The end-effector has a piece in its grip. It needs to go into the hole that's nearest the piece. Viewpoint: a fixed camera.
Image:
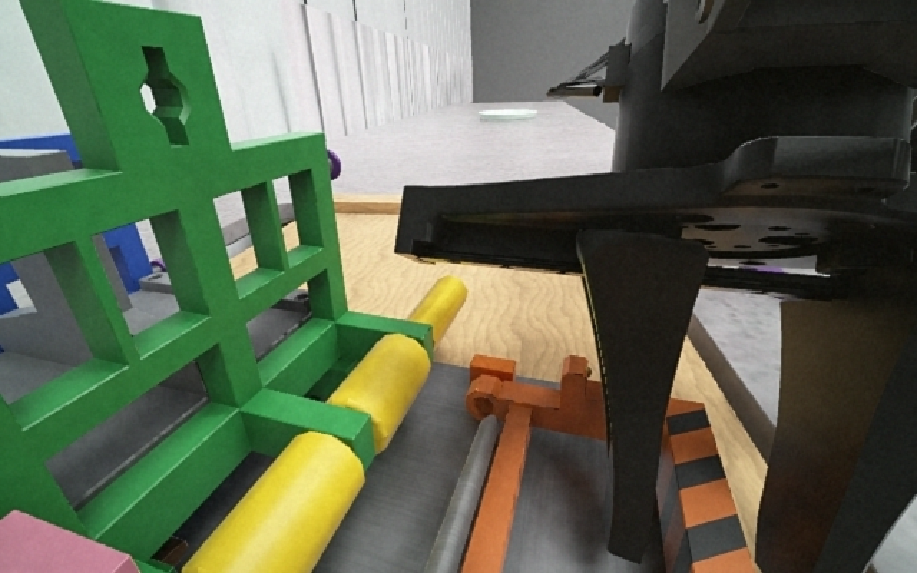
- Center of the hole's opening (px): (483, 406)
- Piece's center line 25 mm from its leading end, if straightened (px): (471, 481)
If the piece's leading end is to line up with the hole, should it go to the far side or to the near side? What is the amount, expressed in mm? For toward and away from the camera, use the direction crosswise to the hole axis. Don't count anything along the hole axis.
4 mm to the far side
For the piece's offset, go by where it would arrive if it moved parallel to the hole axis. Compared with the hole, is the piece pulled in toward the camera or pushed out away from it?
Pulled in
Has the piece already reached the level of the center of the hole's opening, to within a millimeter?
No
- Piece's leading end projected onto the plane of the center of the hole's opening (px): (497, 402)
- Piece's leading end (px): (492, 417)
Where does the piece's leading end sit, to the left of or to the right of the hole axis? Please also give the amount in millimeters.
4 mm right
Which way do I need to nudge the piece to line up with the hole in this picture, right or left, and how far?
Left, 4 mm
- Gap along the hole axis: 7 mm
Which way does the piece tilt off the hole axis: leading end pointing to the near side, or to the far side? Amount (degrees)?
12° to the far side
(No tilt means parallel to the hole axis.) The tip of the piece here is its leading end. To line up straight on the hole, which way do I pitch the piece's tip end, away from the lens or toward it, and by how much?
Toward the lens, 12°
